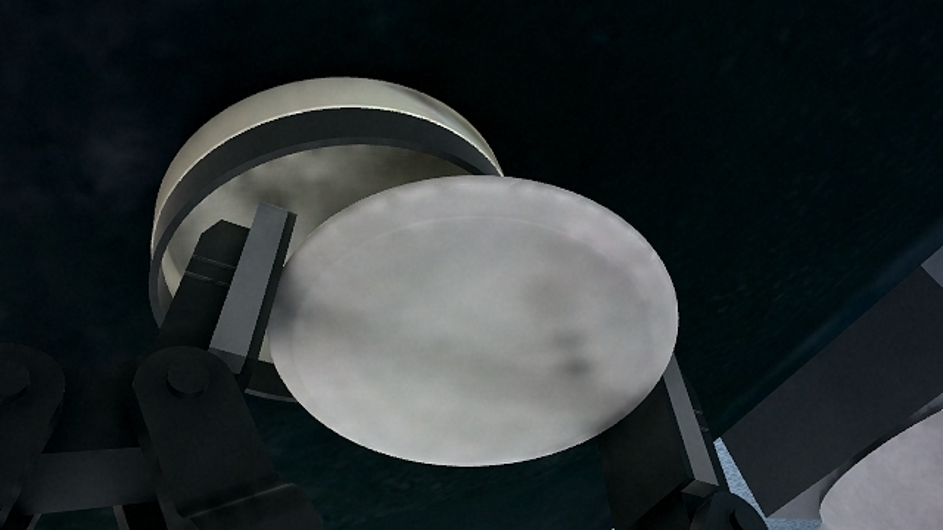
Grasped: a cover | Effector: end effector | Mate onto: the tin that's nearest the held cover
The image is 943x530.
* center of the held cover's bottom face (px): (473, 341)
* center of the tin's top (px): (351, 293)
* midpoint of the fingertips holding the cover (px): (460, 300)
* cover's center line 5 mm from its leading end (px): (473, 362)
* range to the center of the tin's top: 13.8 cm
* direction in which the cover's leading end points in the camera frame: [-0.02, -0.65, 0.76]
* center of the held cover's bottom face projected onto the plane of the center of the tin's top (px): (451, 272)
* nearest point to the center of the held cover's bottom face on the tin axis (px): (363, 365)
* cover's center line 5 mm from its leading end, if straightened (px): (479, 362)

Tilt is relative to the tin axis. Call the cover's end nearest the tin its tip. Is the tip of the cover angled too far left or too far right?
Too far right

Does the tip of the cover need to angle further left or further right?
Further left

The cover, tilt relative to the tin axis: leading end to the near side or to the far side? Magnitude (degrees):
far side, 6°

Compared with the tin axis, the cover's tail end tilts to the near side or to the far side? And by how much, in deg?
near side, 6°
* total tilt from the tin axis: 13°
